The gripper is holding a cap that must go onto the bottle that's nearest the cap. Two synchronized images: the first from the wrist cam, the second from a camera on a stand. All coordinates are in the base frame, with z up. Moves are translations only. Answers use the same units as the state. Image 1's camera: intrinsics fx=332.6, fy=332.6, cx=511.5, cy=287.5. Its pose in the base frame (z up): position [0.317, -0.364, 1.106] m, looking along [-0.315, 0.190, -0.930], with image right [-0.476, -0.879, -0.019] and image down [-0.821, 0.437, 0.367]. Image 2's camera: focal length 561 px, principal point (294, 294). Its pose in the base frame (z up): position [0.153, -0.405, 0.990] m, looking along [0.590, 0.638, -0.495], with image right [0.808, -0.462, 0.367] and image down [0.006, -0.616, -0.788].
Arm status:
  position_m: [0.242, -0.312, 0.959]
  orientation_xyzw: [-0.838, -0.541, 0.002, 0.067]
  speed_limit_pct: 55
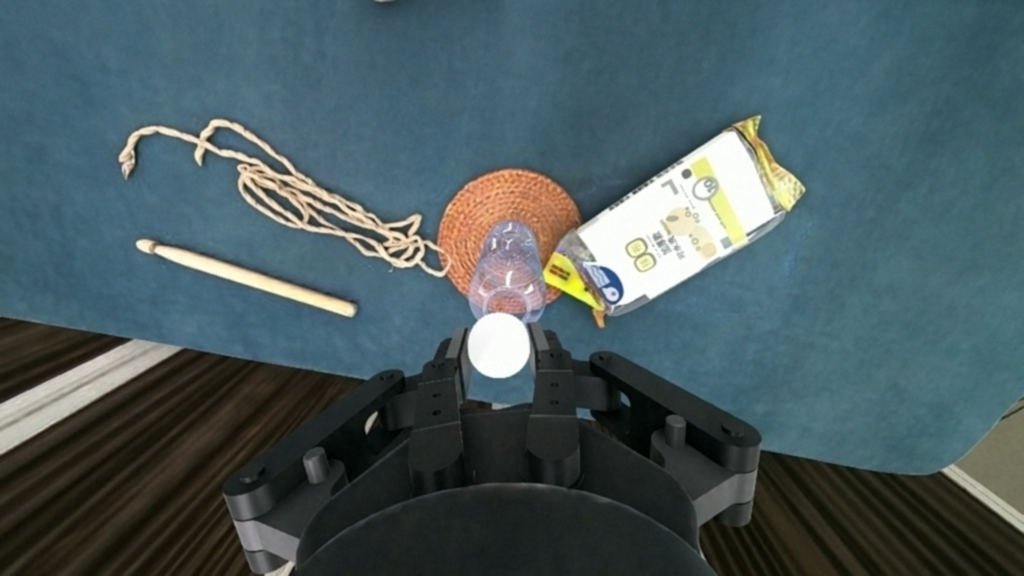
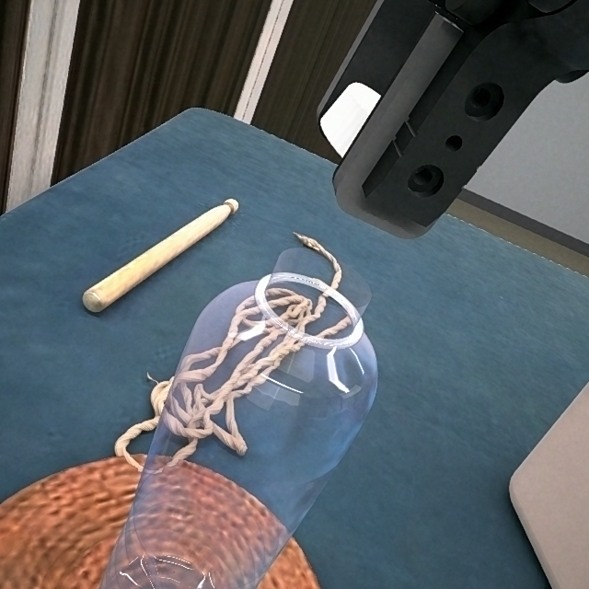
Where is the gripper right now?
[0.242, -0.312, 0.959]
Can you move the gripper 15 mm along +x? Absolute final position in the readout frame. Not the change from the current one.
[0.257, -0.312, 0.959]
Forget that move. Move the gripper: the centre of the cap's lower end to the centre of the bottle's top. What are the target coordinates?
[0.241, -0.315, 0.920]
